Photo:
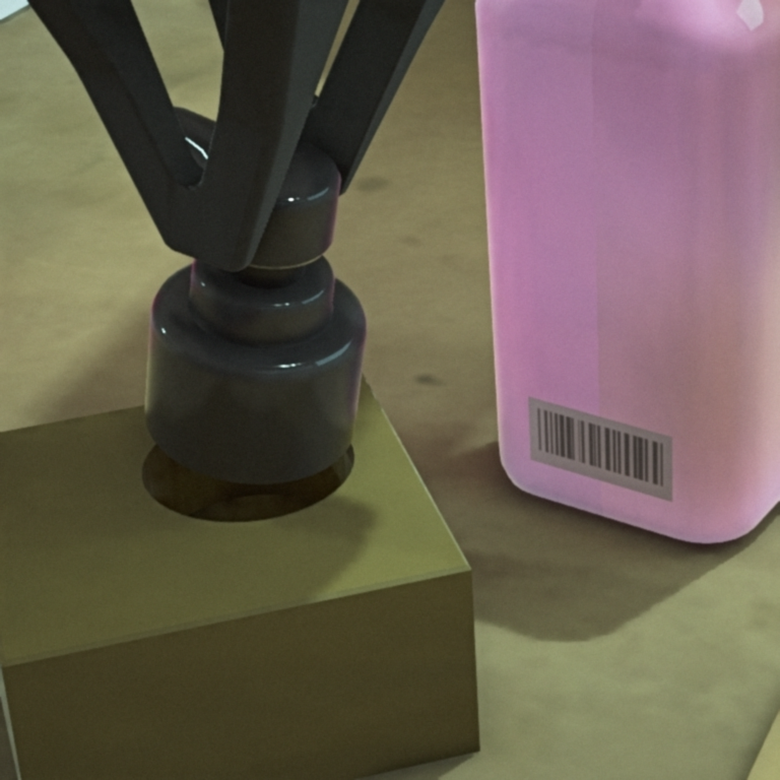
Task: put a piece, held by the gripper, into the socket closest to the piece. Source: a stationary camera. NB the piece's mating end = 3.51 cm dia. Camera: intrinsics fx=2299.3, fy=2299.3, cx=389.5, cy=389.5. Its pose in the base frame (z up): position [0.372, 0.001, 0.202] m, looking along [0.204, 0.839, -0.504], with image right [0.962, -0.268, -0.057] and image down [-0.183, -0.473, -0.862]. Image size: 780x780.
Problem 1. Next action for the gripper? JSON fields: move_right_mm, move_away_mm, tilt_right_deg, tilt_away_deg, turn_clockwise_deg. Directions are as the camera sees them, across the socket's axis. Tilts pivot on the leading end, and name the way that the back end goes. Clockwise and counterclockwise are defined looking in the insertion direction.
{"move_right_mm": -1.1, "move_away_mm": -1.6, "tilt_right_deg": -9, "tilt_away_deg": 7, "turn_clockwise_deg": 0}
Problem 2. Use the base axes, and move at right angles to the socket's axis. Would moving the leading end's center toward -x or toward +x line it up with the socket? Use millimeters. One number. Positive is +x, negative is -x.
-1
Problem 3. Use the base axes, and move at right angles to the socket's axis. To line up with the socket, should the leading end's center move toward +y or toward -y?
-y
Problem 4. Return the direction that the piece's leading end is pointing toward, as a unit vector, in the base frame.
[-0.13, 0.15, -0.98]
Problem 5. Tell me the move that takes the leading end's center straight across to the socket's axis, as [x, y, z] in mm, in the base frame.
[-1.4, -1.4, 0.0]
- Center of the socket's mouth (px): (248, 463)
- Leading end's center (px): (250, 417)
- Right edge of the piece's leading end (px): (354, 419)
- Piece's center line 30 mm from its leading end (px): (264, 269)
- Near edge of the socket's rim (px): (254, 521)
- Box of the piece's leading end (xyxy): [144, 356, 354, 483]
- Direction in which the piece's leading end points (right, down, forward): [-0.11, 0.80, 0.59]
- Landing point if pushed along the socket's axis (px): (254, 457)
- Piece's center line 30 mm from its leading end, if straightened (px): (234, 258)
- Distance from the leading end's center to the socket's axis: 2 mm
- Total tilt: 11 deg
